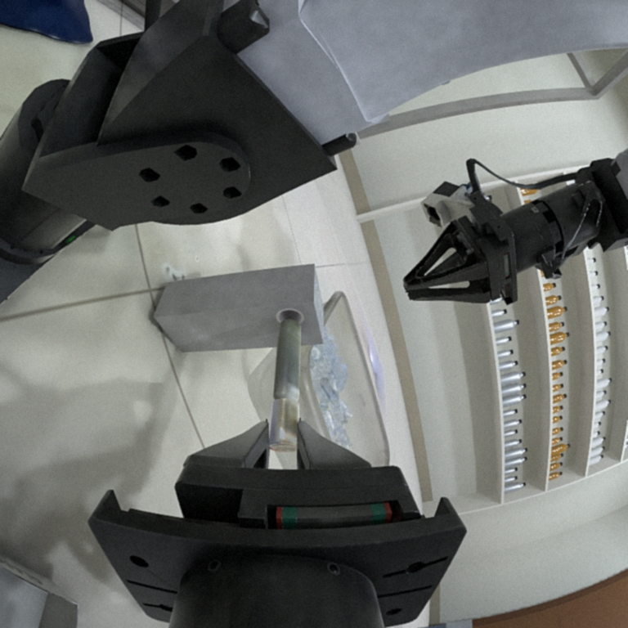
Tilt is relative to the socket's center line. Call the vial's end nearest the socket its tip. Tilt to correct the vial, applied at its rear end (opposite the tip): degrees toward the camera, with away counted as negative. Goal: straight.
-2°
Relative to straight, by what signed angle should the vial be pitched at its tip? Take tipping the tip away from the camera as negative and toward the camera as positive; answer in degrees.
+2°
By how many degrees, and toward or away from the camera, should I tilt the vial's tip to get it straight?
2 degrees, toward the camera.
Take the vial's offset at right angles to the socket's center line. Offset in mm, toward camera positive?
-2.0 mm
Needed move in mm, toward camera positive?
2.0 mm
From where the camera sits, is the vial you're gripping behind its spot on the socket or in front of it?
Behind
